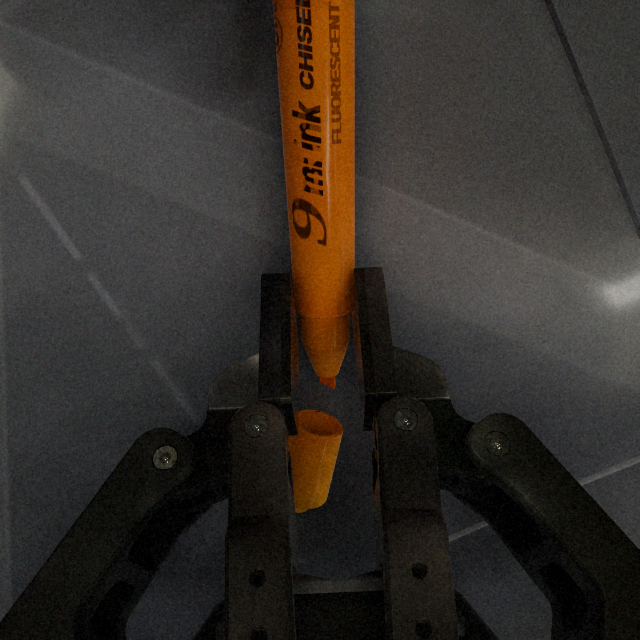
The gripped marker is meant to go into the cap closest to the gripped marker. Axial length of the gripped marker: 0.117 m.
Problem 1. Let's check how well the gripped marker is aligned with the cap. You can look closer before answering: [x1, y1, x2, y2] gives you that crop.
[200, 280, 410, 490]
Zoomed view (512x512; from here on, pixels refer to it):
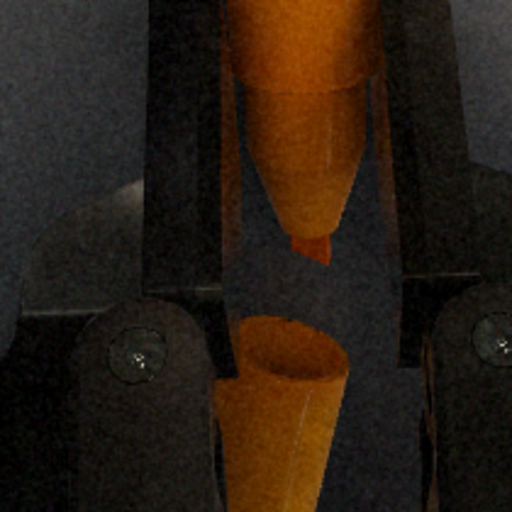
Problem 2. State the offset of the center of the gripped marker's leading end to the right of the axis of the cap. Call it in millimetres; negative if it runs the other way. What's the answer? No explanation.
0
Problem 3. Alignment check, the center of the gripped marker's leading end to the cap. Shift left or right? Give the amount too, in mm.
0 mm
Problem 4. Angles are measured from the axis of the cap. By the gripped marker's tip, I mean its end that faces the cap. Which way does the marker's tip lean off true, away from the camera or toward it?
Away
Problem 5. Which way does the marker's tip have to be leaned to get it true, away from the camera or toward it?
Toward
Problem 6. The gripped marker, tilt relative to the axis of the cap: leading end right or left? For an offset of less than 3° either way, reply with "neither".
Right
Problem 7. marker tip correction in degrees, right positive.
-15
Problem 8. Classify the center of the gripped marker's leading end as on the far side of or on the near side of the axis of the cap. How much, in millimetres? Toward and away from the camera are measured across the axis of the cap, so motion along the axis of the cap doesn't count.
Far side, 2 mm
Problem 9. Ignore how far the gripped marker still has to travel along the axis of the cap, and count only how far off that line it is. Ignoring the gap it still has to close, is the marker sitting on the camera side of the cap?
No
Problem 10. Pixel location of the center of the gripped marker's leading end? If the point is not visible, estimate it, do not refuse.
[315, 261]
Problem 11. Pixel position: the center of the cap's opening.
[287, 348]
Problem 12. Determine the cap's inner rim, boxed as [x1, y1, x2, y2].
[234, 319, 340, 379]
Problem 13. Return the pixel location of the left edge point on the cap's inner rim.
[234, 333]
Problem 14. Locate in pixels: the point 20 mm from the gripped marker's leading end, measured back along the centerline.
[310, 113]
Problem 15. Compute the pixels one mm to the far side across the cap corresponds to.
3.9
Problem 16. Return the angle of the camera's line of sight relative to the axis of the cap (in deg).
61°
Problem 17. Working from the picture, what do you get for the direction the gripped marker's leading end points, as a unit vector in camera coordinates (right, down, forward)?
[0.04, 0.91, 0.41]
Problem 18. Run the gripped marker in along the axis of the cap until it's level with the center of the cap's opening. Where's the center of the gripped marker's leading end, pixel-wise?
[292, 342]
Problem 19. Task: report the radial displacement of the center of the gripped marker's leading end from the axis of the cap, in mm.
2 mm
